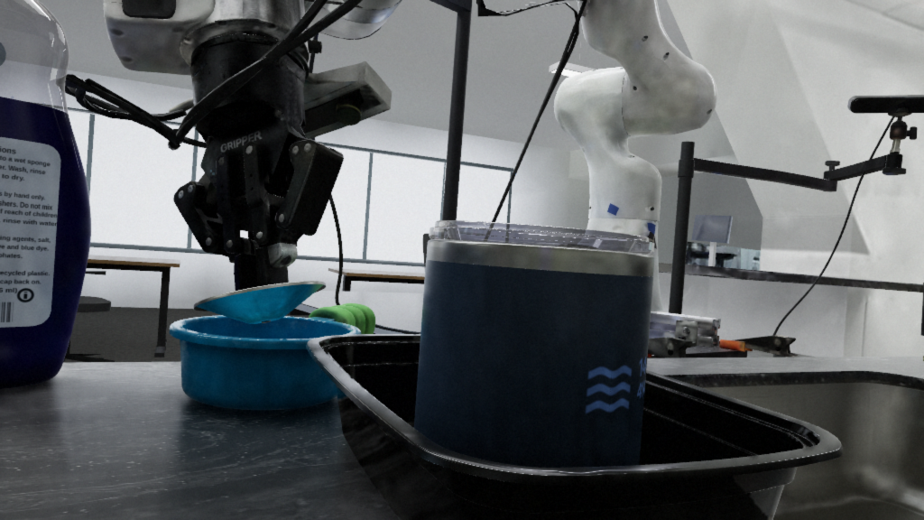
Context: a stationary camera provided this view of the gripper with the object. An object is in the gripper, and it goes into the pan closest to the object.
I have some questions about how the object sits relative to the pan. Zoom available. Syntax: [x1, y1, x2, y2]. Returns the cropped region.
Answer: [110, 150, 420, 460]
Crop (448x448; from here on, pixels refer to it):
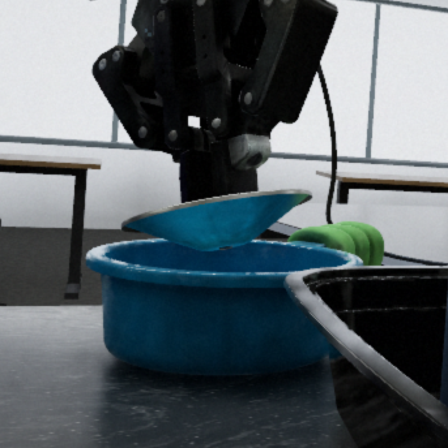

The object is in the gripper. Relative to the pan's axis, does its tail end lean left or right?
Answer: Left

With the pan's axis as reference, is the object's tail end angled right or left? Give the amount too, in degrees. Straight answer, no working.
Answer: Left, 13°

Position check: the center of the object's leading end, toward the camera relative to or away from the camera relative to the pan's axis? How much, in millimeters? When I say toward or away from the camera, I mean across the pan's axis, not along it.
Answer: Can't tell exactly from this view: somewhere between 15 mm toward and 3 mm away. A closer look or another angle would help.

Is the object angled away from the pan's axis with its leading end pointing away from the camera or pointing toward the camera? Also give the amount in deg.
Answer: Toward, 12°

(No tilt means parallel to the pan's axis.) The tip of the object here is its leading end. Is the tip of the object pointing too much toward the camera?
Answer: Yes

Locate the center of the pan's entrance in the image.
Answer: [231, 254]

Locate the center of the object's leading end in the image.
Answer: [226, 248]

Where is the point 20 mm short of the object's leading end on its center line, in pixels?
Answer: [218, 205]

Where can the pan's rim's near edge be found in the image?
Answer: [230, 272]

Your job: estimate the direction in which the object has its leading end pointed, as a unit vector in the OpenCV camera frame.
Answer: [0.20, 0.97, -0.12]

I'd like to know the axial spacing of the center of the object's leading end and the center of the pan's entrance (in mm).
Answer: 3 mm

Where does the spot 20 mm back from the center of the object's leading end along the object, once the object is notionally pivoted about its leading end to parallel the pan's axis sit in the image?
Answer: [229, 204]

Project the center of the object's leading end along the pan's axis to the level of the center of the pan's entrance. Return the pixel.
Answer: [225, 255]
